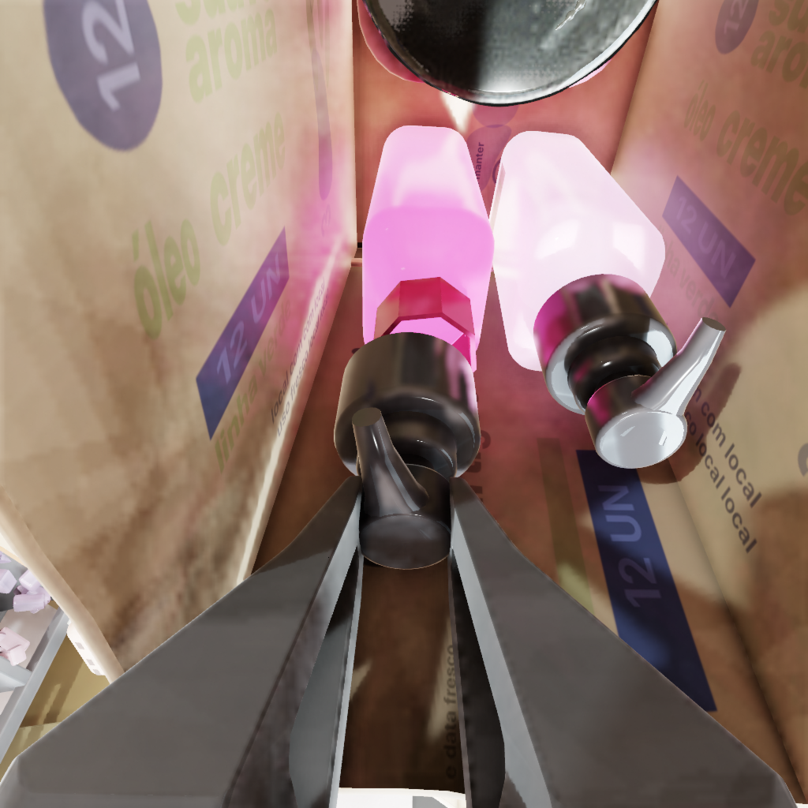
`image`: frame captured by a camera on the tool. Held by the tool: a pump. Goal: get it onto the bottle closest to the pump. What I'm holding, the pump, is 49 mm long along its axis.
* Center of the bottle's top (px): (425, 357)
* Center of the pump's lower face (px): (408, 387)
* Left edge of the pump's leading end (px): (342, 386)
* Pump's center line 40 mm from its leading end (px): (405, 506)
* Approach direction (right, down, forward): [0.02, -0.66, 0.75]
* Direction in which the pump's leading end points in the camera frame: [0.02, -0.66, 0.75]
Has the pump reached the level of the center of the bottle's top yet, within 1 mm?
No
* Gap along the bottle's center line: 8.6 mm
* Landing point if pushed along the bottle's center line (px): (408, 367)
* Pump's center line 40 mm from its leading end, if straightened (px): (404, 506)
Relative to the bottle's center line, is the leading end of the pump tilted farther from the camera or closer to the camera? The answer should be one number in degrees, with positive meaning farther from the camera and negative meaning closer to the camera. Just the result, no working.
0
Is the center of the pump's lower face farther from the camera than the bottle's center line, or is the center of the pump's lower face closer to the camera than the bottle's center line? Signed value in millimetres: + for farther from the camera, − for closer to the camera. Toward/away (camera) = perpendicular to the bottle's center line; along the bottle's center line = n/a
+3.5
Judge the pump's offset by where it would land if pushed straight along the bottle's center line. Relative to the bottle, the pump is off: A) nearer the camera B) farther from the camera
B
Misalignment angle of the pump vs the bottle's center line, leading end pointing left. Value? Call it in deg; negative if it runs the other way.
0
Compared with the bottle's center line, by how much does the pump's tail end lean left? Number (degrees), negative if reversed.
0
